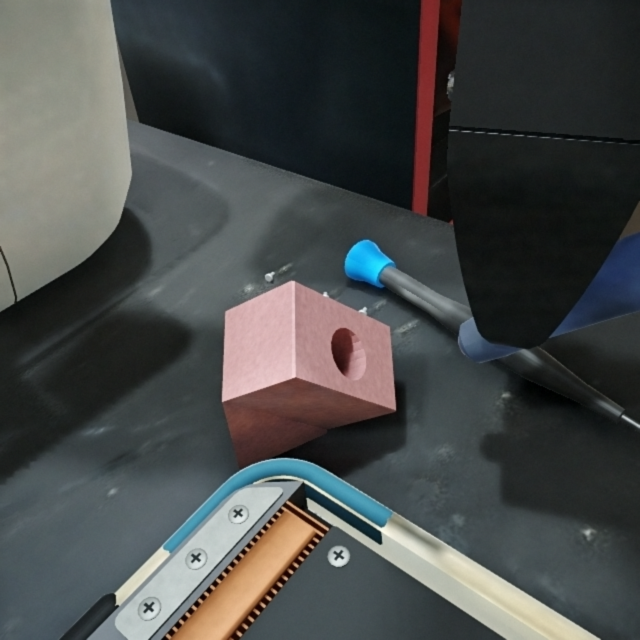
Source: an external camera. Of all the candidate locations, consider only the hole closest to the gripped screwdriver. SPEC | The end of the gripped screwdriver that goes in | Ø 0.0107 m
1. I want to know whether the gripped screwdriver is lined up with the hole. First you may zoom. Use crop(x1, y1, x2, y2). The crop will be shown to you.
crop(260, 170, 640, 550)
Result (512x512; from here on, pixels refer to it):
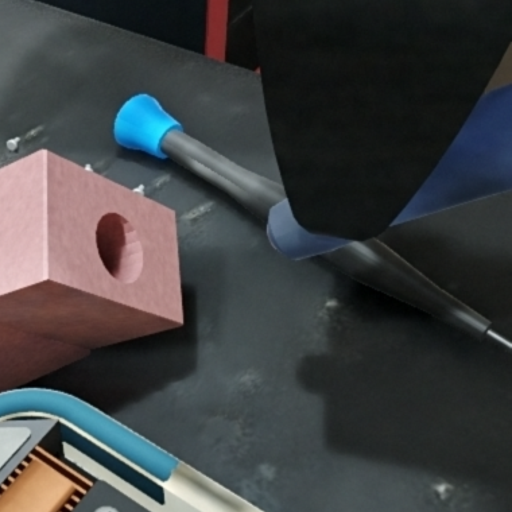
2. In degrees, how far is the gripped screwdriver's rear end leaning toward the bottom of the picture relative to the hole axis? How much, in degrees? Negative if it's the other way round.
-5
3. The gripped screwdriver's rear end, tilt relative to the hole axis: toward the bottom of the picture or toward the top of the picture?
up
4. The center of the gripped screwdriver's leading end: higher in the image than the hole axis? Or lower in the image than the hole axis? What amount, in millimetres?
7 mm lower
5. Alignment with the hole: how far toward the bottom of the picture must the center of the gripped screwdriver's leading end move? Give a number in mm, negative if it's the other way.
-7
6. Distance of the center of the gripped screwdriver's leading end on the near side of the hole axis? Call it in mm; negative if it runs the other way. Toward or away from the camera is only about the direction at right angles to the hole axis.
-5
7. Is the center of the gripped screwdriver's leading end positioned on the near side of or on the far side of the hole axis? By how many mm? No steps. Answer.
5 mm to the far side
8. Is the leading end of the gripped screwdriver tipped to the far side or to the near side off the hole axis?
near side
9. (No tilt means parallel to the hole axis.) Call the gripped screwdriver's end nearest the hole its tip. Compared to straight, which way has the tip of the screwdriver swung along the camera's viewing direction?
Toward the camera
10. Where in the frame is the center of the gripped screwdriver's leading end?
(273, 238)
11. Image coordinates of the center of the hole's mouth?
(120, 247)
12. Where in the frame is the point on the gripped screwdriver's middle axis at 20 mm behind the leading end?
(389, 189)
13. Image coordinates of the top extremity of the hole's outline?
(108, 212)
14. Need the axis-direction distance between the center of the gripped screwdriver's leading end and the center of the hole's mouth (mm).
26
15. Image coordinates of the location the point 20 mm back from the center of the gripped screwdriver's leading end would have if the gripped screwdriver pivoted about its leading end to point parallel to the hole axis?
(391, 201)
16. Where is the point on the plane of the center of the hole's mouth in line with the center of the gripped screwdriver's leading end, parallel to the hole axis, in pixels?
(148, 276)
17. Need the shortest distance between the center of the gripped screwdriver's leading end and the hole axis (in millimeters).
8
